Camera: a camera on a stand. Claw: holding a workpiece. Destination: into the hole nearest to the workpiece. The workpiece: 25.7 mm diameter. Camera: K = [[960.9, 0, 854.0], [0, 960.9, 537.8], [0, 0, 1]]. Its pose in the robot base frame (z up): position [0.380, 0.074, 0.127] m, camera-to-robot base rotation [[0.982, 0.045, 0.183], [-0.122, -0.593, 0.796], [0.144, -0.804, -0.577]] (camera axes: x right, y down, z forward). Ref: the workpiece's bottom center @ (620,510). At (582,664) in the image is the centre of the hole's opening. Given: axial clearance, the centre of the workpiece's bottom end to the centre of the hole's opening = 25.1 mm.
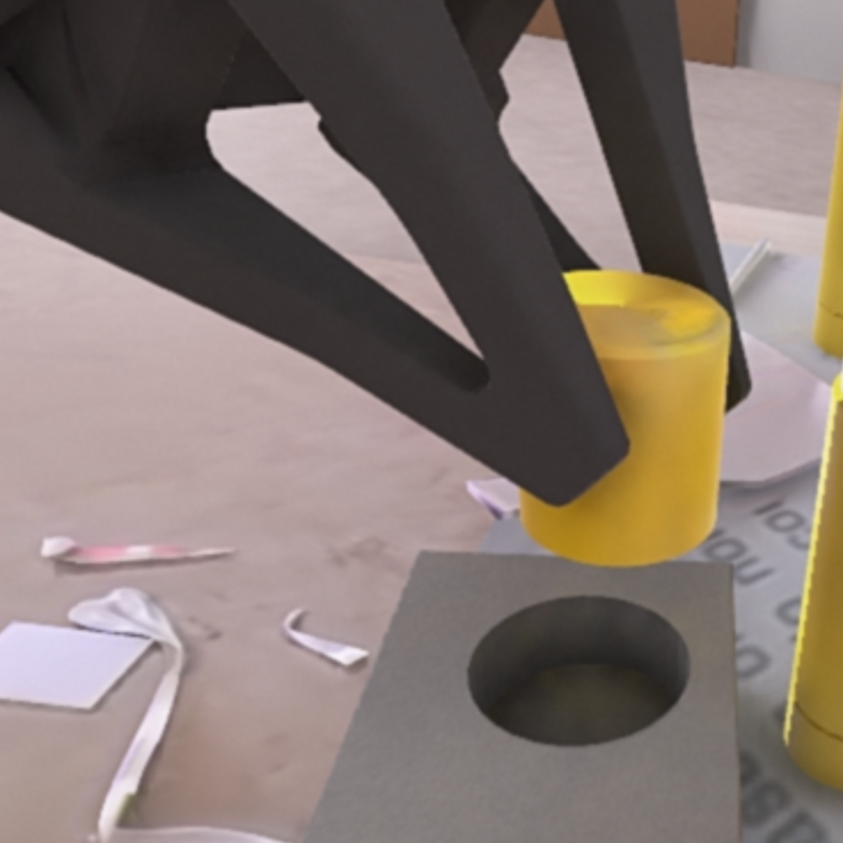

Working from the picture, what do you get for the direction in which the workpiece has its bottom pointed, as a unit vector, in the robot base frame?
[0.00, -0.03, -1.00]
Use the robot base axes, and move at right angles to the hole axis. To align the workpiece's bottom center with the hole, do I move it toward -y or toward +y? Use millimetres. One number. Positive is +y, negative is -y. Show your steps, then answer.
Move to the right ≈ -5.4 mm, along [1.00, 0.09, 0.00]
Move away from the viewer ≈ -3.4 mm, along [-0.09, 1.00, 0.00]
y: -5.4 × 0.09 + -3.4 × 1.0 = -3.9 mm
So: -3.9
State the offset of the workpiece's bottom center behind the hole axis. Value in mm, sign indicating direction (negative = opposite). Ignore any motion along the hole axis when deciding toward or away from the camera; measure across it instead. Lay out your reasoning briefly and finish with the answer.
Bottom at (620,510), hole at (582,664)
Gap along the axis ≈ 25.1 mm
Pushed straight in, it lands at (619,647)
Its miss has a component of 15.9 px away from the viewer
Scale that way ≈ 4.64 px/mm
Offset = 15.9 / 4.64 = 3.4 mm
So: 3.4
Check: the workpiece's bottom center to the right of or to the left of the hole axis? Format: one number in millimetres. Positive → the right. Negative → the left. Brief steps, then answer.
Bottom at (620,510), hole at (582,664)
Gap along the axis ≈ 25.1 mm
Pushed straight in, it lands at (619,647)
Its miss has a component of 37.5 px to the right
Scale that way ≈ 6.97 px/mm
Offset = 37.5 / 6.97 = 5.4 mm
So: 5.4
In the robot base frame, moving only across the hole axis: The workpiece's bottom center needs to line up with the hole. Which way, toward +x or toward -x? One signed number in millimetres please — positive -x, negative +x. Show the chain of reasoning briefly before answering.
Move to the right ≈ -5.4 mm, along [1.00, 0.09, 0.00]
Move away from the viewer ≈ -3.4 mm, along [-0.09, 1.00, 0.00]
x: -5.4 × 1.0 + -3.4 × -0.09 = -5.1 mm
So: 5.1
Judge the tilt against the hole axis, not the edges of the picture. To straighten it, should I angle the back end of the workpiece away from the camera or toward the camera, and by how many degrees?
Toward the camera, 2 degrees
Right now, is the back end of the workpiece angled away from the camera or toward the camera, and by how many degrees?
Away from the camera, 2 degrees
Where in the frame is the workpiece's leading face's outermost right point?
(715,510)
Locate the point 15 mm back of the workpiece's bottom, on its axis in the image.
(621,411)
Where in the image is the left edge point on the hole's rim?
(467,669)
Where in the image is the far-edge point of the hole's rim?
(583,595)
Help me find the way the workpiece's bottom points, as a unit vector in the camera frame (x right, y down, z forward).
[-0.15, 0.82, 0.55]
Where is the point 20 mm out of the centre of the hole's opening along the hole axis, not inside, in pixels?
(579,556)
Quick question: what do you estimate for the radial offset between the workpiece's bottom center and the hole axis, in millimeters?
6.4
